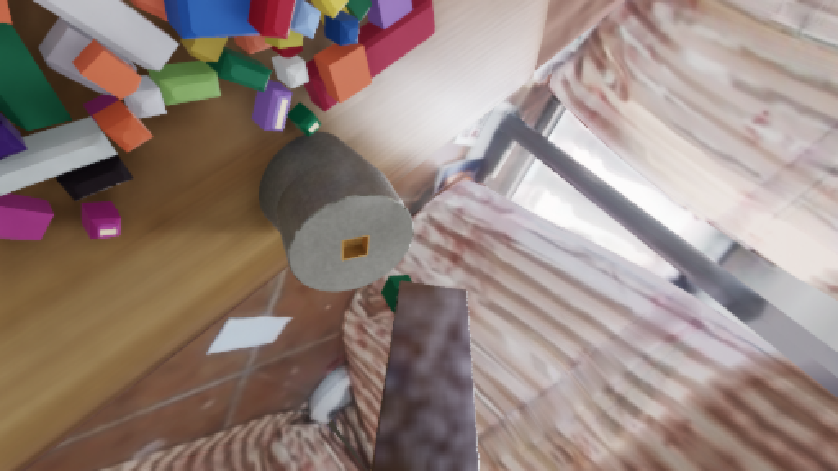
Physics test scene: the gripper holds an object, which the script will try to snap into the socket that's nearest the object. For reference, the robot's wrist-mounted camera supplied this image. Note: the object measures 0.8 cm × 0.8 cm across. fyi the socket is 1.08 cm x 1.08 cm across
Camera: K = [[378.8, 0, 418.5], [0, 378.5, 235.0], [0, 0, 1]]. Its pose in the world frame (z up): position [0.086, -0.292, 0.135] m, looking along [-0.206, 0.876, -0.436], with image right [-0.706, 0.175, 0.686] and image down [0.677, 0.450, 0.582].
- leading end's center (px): [394, 283]
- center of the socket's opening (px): [355, 248]
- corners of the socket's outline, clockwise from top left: [342, 241], [368, 236], [366, 254], [342, 259]
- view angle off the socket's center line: 47 degrees
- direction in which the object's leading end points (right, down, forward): [-0.47, -0.61, 0.64]

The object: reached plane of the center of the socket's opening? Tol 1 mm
no
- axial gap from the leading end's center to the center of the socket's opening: 33 mm
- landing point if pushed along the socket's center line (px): [363, 223]

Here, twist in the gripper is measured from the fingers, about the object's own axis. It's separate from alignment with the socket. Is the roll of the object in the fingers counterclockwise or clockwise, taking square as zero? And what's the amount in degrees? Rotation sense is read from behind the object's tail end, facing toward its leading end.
Unclear from this view: probably between 31 degrees clockwise and 0 degrees. I'd look again from closer, or from another side.

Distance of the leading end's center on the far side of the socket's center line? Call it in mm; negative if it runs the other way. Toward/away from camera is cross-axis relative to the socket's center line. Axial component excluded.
-11

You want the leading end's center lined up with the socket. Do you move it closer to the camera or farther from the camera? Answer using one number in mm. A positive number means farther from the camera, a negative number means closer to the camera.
11

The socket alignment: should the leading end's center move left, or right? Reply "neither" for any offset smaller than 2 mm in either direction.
left

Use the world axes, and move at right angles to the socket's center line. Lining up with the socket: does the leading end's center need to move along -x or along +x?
+x

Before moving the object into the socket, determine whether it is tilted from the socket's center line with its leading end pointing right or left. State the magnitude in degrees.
Can't tell exactly from this view: somewhere between 24 degrees left and 4 degrees right. A closer look or another angle would help.

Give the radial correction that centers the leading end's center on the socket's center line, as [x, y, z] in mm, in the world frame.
[8.6, 10.0, -0.4]

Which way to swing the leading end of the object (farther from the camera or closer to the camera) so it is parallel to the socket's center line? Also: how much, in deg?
Unclear from this view: somewhere between 17 degrees closer and 11 degrees farther. A closer look or another angle would help.

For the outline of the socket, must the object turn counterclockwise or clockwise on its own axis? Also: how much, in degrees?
Hard to tell from this view: somewhere between 6 degrees counterclockwise and 36 degrees counterclockwise. I'd look again from closer, or from another side.

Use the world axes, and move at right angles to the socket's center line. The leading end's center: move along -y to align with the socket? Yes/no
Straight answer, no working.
no

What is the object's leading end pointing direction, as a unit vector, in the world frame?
[-0.22, 0.21, -0.95]
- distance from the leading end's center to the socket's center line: 13 mm
